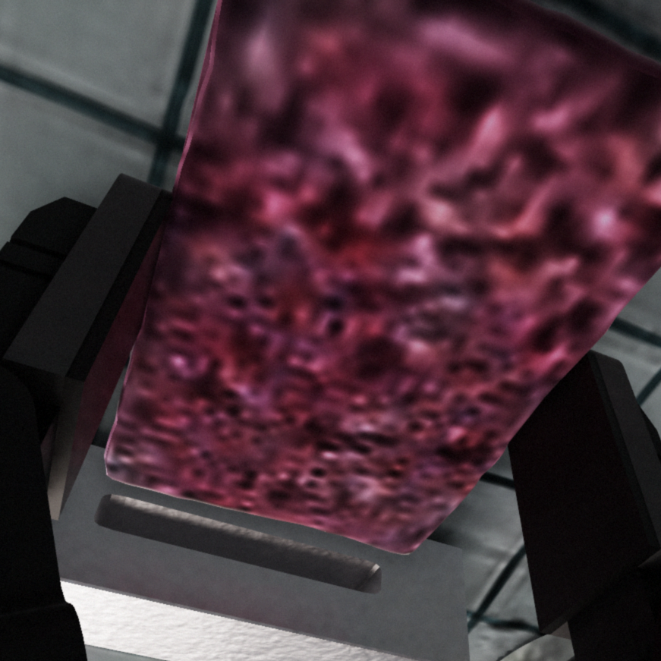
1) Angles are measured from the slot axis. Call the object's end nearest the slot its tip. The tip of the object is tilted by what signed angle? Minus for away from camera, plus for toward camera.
+2°

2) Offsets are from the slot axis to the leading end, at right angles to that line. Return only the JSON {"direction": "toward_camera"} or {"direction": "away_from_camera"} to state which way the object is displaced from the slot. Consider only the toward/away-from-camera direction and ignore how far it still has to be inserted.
{"direction": "toward_camera"}

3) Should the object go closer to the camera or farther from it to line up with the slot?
Farther

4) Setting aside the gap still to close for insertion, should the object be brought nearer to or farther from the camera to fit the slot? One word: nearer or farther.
farther
